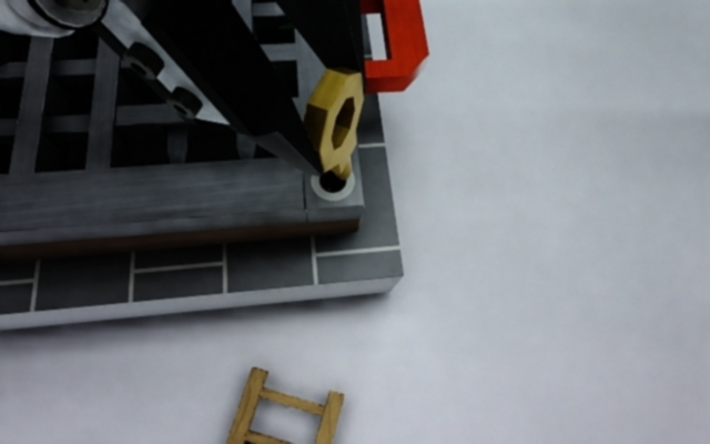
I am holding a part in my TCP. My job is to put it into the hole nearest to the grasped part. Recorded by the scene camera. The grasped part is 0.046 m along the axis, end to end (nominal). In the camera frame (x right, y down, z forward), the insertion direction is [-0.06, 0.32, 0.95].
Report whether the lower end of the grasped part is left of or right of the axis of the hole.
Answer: right
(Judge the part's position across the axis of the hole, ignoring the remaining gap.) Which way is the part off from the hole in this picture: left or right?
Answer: right
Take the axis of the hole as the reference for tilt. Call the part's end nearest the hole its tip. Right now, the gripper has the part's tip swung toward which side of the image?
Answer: Right
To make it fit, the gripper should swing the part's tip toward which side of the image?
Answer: Left
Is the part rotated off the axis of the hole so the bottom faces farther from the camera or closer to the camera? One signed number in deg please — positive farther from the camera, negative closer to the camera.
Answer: -2
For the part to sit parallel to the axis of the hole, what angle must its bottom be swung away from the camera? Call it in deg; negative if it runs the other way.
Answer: 2
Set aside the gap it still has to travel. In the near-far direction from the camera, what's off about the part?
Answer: It's too far from the camera.
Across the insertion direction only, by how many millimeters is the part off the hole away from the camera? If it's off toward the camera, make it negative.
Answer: +1 mm
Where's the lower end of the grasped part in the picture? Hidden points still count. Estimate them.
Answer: (344, 175)
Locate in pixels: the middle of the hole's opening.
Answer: (332, 180)
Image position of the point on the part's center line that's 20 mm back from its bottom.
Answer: (338, 144)
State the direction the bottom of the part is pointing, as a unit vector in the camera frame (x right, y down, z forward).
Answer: [0.06, 0.36, 0.93]
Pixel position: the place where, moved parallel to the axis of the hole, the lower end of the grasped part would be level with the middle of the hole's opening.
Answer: (343, 177)
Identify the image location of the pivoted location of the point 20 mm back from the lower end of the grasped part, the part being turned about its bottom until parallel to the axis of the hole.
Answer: (346, 147)
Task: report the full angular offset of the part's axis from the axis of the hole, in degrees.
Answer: 7
